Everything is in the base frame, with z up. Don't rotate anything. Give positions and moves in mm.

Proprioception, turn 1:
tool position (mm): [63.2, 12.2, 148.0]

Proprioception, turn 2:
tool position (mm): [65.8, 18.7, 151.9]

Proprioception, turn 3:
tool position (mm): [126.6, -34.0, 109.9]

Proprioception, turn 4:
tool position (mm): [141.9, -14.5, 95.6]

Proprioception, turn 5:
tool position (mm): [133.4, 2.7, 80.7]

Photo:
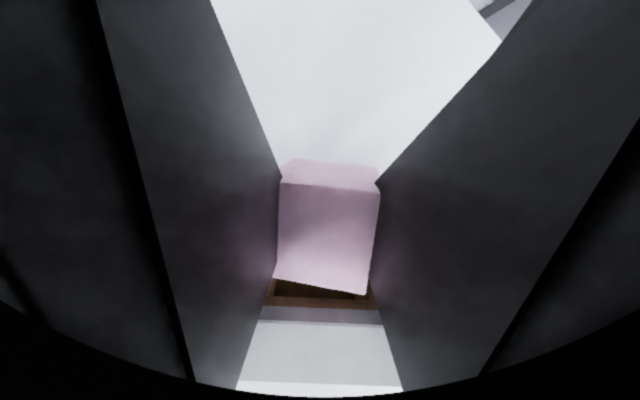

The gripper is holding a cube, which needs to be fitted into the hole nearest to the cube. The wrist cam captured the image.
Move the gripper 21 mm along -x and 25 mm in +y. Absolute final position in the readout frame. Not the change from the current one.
[112.4, 27.7, 80.7]
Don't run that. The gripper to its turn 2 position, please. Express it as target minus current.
[-67.6, 16.0, 71.2]
